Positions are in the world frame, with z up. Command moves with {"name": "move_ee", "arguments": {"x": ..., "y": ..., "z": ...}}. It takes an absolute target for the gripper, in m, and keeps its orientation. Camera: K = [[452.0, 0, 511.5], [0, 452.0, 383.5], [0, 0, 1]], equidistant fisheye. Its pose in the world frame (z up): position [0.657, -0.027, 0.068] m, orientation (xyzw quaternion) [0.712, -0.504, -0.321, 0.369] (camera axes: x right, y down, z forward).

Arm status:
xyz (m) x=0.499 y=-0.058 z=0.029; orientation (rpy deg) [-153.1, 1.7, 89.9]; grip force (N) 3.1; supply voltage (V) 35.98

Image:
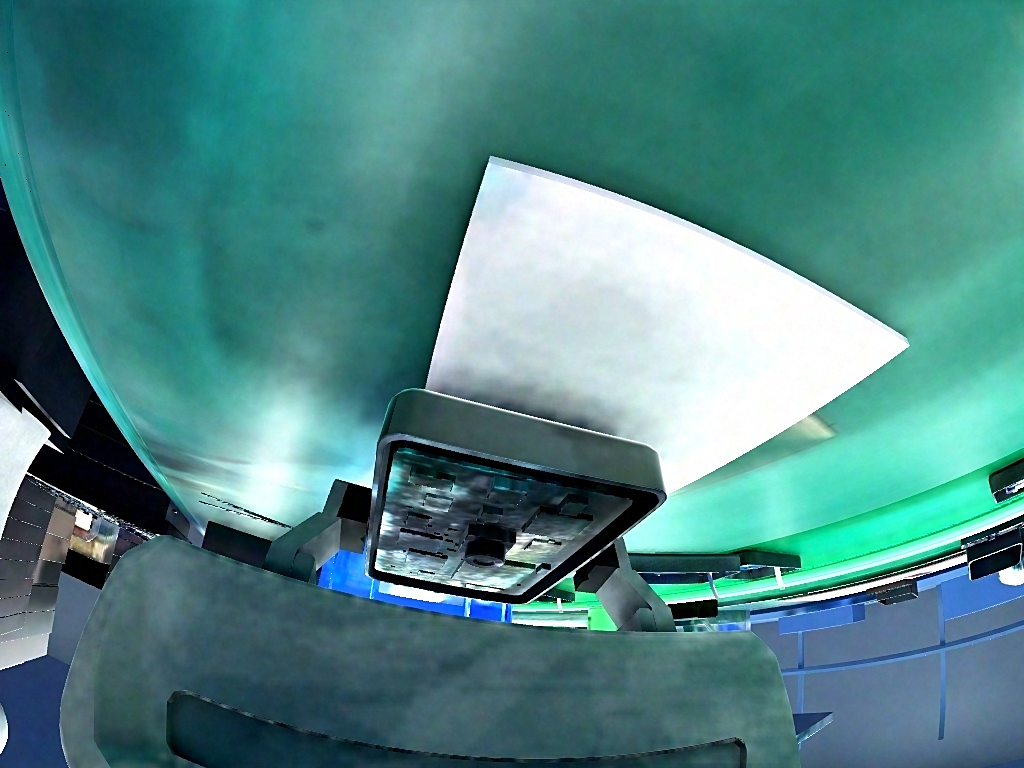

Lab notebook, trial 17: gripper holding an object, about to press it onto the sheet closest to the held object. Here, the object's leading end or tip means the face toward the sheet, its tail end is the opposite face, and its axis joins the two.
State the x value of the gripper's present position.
0.499
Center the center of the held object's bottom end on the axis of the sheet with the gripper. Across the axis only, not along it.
{"name": "move_ee", "arguments": {"x": 0.495, "y": -0.087, "z": 0.029}}
